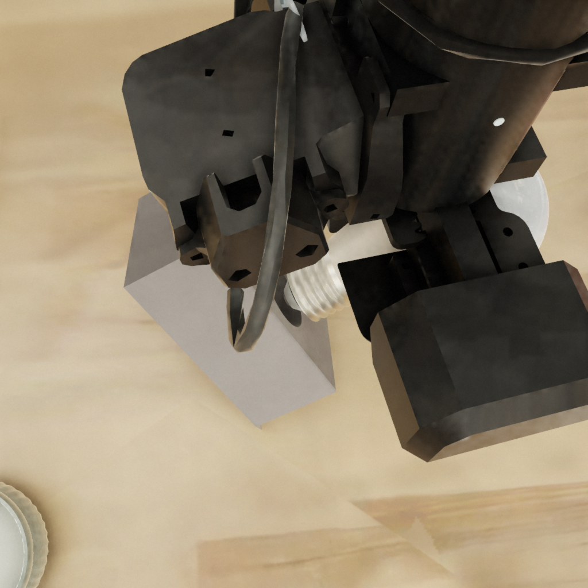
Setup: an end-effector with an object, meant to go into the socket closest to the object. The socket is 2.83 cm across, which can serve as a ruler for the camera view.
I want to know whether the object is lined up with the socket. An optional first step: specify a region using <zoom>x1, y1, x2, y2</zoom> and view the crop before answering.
<zoom>230, 180, 430, 380</zoom>
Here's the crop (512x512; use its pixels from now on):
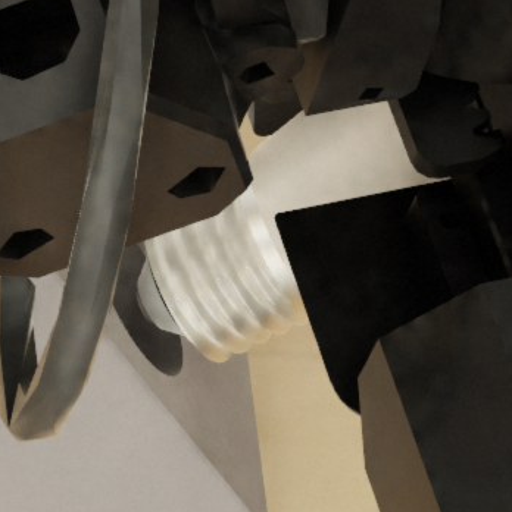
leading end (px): (145, 307)
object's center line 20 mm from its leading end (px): (253, 254)
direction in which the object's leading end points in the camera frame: [-0.86, 0.42, 0.31]
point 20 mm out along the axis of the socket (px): (248, 243)
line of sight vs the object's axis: 71°
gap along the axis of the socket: 0.2 mm
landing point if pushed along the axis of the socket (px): (144, 307)
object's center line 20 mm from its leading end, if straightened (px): (254, 254)
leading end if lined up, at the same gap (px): (139, 295)
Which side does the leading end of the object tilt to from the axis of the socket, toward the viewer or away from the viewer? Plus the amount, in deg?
1° away
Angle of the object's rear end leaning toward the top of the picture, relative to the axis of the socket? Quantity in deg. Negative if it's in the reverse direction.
0
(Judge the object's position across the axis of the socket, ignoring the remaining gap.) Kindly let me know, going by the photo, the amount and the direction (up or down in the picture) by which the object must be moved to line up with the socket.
Up, 2.1 mm
